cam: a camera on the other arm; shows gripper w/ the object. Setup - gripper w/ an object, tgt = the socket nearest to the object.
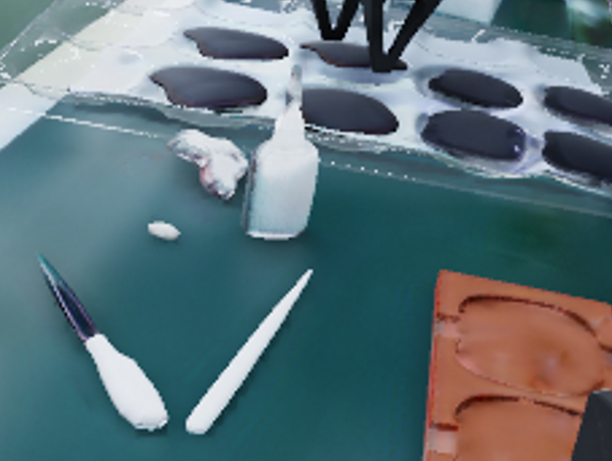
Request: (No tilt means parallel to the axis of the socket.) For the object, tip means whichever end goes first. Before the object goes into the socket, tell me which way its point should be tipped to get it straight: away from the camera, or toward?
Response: Away
